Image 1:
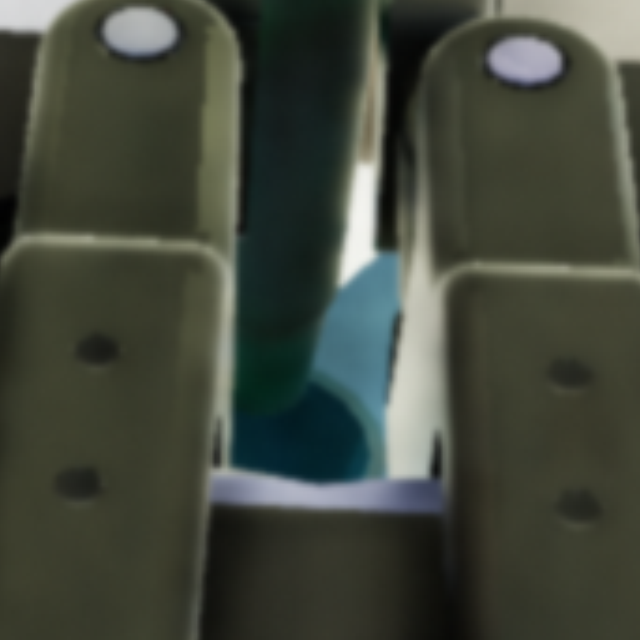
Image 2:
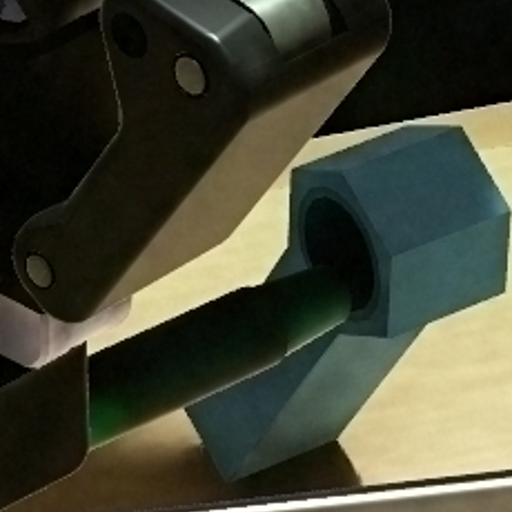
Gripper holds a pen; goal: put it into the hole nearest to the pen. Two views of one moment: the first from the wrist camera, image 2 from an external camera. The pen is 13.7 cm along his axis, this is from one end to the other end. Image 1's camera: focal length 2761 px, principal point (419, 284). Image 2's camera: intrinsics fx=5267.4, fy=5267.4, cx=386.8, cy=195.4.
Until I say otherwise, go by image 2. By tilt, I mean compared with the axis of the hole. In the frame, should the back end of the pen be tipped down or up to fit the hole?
up
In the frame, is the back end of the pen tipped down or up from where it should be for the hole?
down
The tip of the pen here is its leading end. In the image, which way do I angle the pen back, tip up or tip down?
Tip down
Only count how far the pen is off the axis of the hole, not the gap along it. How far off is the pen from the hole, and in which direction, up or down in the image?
5 mm down
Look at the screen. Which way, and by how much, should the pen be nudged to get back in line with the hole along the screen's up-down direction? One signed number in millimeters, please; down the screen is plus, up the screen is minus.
-5 mm
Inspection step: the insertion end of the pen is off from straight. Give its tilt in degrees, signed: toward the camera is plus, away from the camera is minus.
-9°
